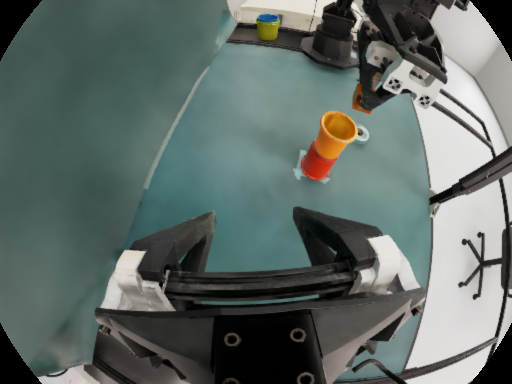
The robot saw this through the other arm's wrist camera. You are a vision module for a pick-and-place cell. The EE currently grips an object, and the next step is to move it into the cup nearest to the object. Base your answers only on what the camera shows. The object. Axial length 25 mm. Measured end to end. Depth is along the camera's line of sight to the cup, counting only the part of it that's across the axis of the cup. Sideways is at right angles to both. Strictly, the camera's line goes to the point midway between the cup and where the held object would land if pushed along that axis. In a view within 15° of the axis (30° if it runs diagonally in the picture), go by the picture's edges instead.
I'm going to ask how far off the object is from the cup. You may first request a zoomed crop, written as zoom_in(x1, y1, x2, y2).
zoom_in(290, 90, 390, 190)
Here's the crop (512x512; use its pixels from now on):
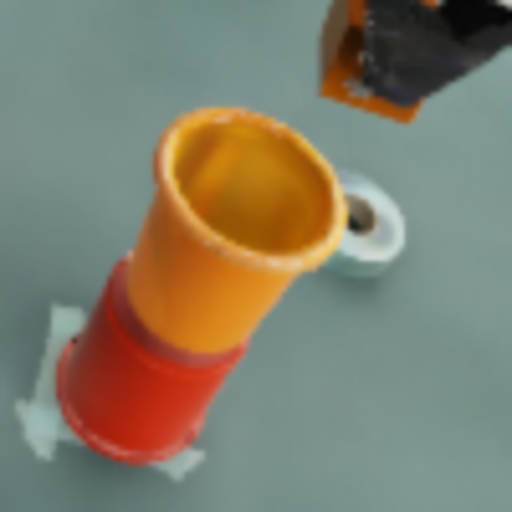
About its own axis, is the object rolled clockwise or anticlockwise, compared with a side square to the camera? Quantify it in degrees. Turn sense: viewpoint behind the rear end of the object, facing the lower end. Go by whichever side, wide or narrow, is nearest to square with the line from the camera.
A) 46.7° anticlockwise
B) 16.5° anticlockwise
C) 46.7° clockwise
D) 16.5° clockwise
B
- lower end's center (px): (363, 79)
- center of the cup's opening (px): (254, 180)
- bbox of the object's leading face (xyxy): [318, 35, 410, 126]
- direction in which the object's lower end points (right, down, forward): [0.08, 0.36, 0.93]
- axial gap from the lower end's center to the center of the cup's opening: 49.5 mm
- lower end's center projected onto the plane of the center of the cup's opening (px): (294, 193)
